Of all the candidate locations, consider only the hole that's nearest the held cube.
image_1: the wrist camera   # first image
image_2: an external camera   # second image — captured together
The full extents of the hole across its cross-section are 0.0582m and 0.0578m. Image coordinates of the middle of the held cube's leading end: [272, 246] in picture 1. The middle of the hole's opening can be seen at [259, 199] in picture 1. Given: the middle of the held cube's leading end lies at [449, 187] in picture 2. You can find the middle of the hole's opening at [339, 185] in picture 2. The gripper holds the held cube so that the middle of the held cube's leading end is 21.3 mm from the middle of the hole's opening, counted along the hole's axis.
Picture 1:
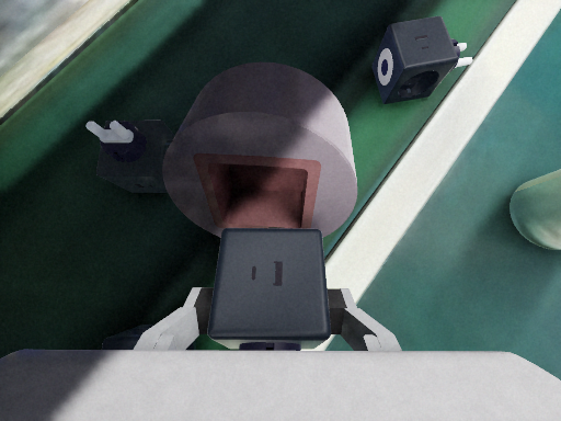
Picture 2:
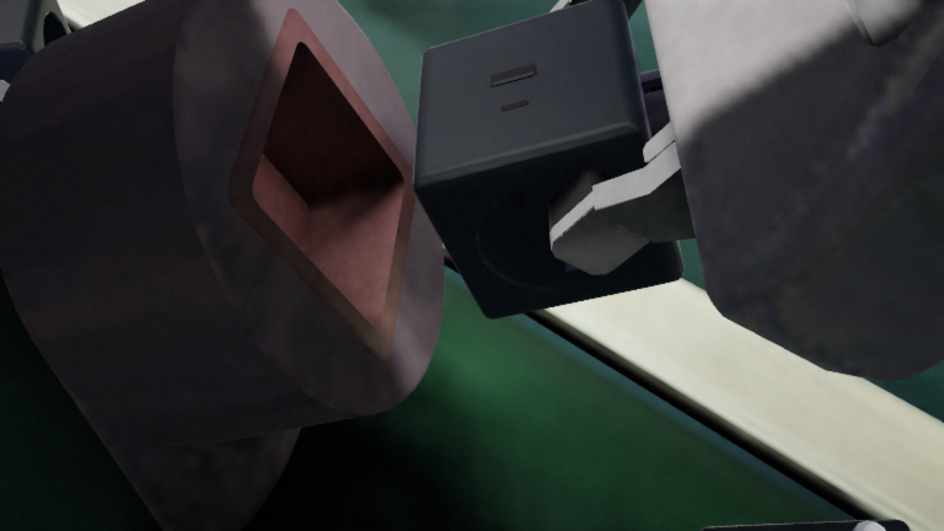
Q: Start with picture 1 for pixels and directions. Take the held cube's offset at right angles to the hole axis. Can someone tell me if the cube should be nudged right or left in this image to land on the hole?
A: It should be nudged left.
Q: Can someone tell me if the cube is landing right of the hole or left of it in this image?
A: It's landing right of it.
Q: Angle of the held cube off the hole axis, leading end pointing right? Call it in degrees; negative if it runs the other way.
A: -5
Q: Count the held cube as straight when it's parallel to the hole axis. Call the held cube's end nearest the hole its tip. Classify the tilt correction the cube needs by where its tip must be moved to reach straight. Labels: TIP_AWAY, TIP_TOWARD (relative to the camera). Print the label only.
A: TIP_AWAY
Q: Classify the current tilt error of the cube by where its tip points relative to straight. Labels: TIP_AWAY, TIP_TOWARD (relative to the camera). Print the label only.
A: TIP_TOWARD
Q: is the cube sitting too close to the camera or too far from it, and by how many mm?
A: too far from the camera, 19.6 mm
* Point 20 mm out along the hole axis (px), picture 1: [255, 224]
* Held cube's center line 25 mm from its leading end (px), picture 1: [271, 284]
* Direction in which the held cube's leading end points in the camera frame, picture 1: [0.01, -0.84, 0.54]
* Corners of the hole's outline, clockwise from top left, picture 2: [299, 35], [405, 178], [379, 333], [248, 194]
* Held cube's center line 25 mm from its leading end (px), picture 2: [535, 166]
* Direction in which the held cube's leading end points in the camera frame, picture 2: [-0.94, 0.21, 0.26]
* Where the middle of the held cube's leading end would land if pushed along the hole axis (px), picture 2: [384, 206]
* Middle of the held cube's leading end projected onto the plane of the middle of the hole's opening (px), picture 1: [275, 220]
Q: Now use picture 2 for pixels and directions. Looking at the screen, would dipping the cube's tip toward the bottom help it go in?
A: Yes
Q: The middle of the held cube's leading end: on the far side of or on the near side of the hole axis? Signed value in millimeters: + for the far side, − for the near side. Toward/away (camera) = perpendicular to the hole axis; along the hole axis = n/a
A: 21.6
